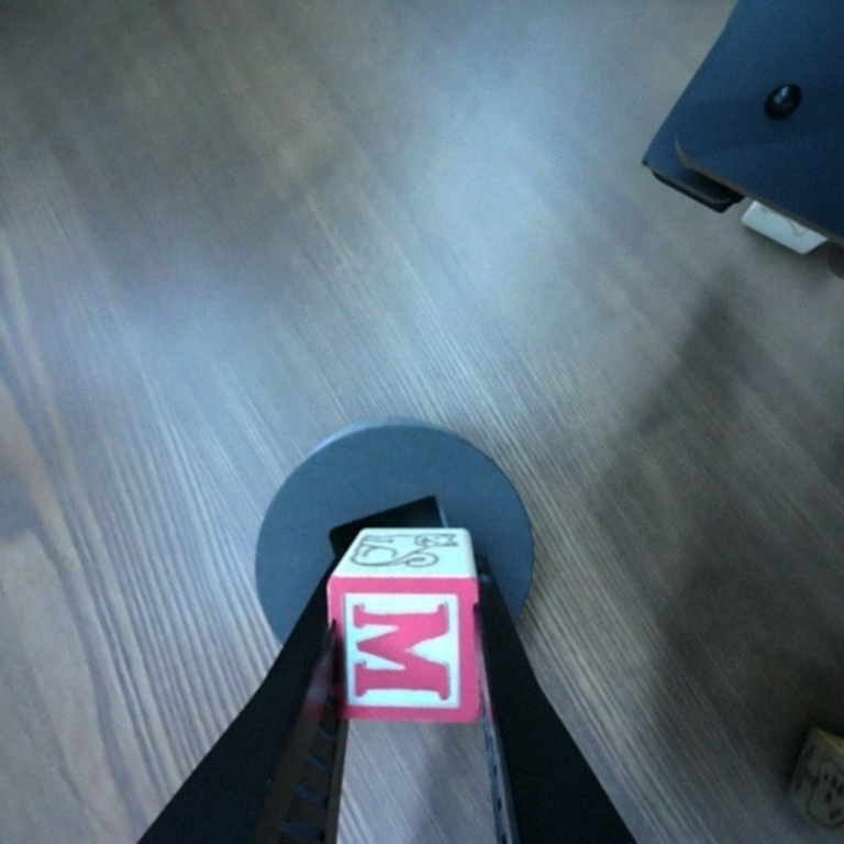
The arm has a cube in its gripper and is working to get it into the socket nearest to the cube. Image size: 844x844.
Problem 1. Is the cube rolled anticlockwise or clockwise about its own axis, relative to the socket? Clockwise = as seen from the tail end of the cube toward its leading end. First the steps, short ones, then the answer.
Across its leading end, its midline runs from (360, 582) to (471, 583)
Matched to the socket, that would run from (363, 597) to (468, 568)
So it's rolled about 16° clockwise
Answer: Clockwise

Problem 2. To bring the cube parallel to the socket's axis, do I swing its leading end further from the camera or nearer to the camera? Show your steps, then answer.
If it were straight, the cube would be seen about 26° from end-on
It's seen about 24° from end-on
Its tail end leans 26 - 24 = 2° nearer to the camera, so its leading end points further from the camera
Answer: Nearer

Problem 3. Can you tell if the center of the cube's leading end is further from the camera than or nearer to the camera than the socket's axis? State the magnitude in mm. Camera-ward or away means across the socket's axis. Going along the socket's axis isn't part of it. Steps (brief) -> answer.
Leading end at (415, 582), socket at (399, 564)
Gap along the axis ≈ 16.7 mm
Pushed straight in, it lands at (410, 558)
Its miss has a component of 4.1 px nearer to the camera
Scale that way ≈ 3.12 px/mm
Offset = 4.1 / 3.12 = 1.3 mm
Answer: 1.3 mm nearer

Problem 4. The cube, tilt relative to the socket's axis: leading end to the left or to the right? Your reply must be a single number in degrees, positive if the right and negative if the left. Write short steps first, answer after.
Leading end at (415, 582)
30 mm back along its center line: (403, 648)
If it were straight, that would be at (429, 651)
The difference has a component of 25.4 px to the left
At about 5.06 px/mm, that's 25.4 / 5.06 = 5.0 mm
Its tail end leans asin(5.0 / 30) = 10° that way, so its leading end points to the right
Answer: 10

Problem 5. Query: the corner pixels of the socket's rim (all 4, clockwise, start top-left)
(326, 530), (437, 493), (469, 597), (361, 635)

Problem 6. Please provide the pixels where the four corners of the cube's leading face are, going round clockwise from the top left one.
(359, 528), (470, 528), (472, 637), (362, 635)

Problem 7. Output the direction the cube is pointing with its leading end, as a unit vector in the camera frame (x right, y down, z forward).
[0.06, -0.05, 1.00]

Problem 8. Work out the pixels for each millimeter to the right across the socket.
3.3

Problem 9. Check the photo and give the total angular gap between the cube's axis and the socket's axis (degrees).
10
